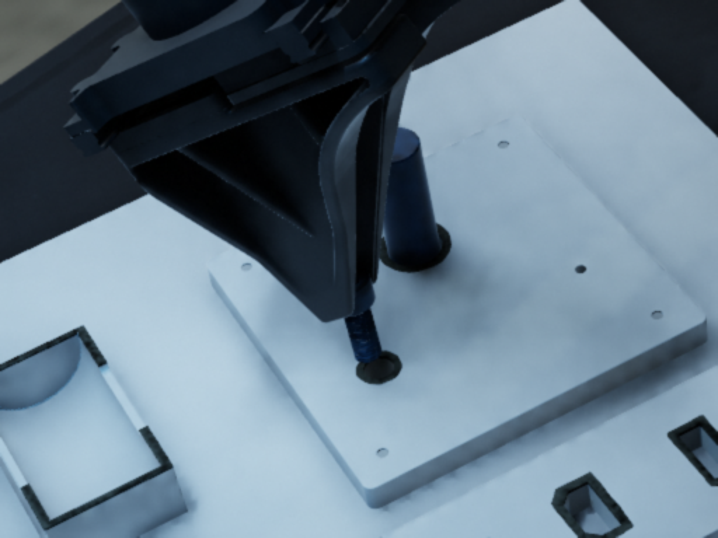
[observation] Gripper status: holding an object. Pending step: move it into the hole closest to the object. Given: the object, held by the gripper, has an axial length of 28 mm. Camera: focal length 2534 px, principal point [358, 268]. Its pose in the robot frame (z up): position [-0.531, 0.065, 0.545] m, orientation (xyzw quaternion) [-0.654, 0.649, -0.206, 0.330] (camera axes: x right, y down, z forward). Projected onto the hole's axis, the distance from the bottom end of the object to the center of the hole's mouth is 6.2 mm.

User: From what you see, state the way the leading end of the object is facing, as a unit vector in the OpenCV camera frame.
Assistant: [0.21, 0.76, 0.61]
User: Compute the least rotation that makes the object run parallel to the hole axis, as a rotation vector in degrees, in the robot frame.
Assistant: [3, -6, 0]
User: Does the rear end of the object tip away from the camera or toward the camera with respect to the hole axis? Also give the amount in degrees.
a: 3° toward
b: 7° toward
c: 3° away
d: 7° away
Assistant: d
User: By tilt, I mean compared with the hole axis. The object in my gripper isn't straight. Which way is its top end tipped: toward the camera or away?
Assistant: Away from the camera.
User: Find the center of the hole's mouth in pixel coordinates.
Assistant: [378, 367]
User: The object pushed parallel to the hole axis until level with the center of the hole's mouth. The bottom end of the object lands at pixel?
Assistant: [372, 368]
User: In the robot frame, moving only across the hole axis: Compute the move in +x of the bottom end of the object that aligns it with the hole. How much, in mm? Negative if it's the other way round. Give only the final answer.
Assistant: 0.4
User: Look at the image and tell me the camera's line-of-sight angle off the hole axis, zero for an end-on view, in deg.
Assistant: 43°
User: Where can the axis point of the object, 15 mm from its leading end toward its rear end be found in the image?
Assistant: [357, 315]
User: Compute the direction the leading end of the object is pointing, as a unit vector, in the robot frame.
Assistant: [-0.10, -0.06, -0.99]
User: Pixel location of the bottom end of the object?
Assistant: [368, 354]
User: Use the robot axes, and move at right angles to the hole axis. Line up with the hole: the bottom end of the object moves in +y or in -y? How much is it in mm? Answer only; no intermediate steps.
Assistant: -y, 1.9 mm
